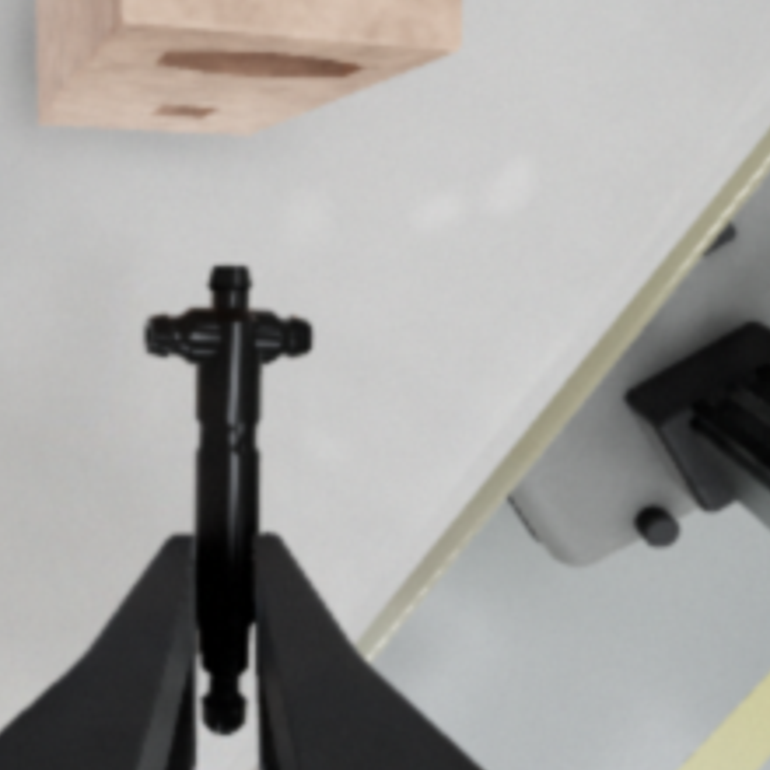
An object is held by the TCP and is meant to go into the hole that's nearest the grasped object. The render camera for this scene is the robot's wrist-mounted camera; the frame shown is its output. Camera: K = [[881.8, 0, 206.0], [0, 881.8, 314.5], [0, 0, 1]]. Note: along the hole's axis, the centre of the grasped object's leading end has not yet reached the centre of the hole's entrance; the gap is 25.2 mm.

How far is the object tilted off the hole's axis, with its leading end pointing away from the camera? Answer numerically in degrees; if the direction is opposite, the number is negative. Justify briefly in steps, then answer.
If it were straight, the object would be seen about 90° from end-on
It's seen about 86° from end-on
Its rear end leans 90 - 86 = 4° nearer to the camera, so its leading end points further from the camera
=> +4
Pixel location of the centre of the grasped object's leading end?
(230, 266)
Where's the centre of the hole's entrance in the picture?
(260, 65)
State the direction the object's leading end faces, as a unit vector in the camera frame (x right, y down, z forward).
[0.01, -1.00, 0.01]
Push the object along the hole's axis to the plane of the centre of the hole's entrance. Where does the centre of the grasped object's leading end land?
(231, 64)
